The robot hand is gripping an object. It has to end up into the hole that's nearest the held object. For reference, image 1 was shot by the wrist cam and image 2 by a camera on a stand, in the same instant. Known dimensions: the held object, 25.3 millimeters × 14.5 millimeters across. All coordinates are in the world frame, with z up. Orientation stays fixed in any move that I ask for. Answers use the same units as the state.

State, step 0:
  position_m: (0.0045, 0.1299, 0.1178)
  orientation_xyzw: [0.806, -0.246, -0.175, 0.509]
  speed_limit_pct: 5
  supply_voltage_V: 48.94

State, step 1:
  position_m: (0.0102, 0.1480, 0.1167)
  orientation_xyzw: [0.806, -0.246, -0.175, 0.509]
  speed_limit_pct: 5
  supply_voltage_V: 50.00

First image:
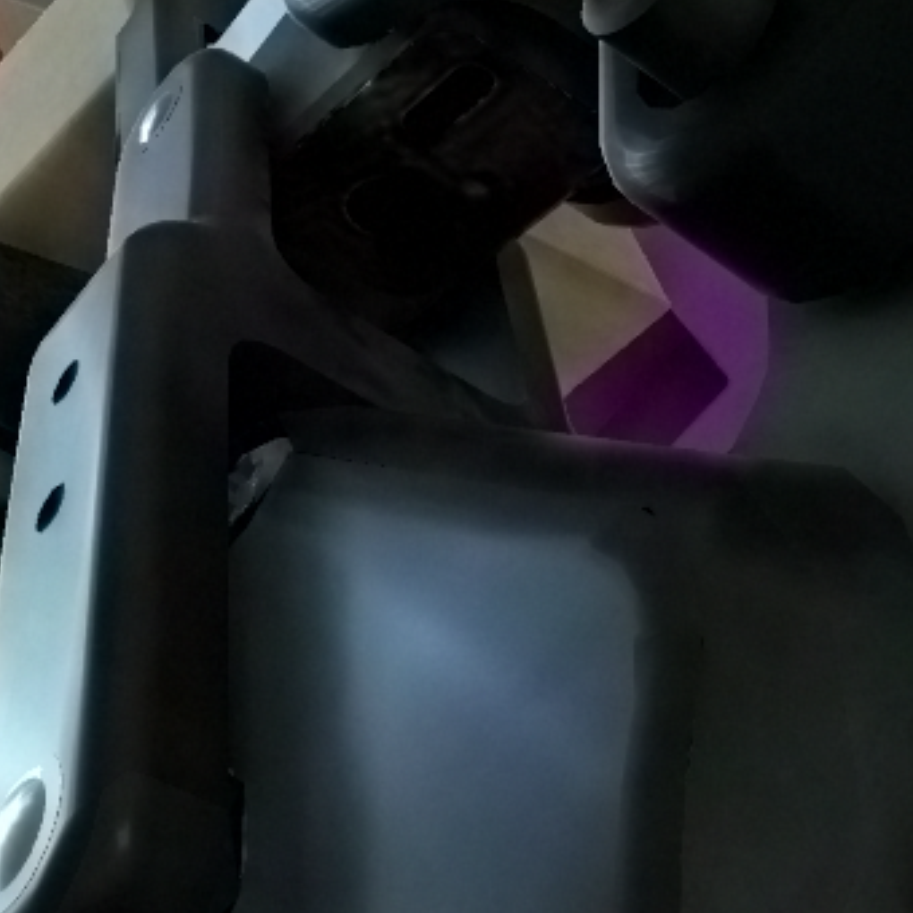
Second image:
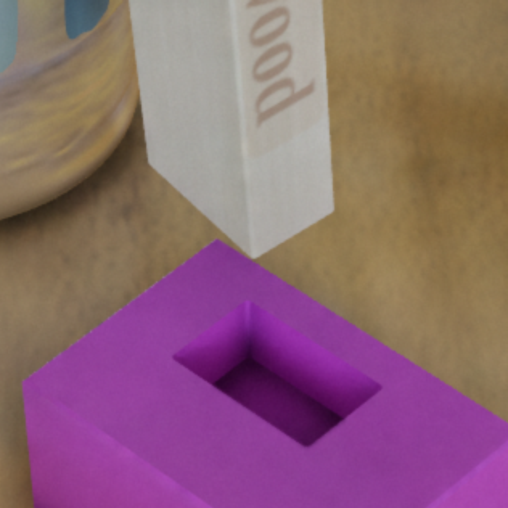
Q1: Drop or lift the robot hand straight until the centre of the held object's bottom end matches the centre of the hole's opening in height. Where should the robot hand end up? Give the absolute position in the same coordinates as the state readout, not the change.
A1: (0.0102, 0.1480, 0.0889)
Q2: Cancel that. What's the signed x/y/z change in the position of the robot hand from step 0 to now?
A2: (0.0057, 0.0181, -0.0011)
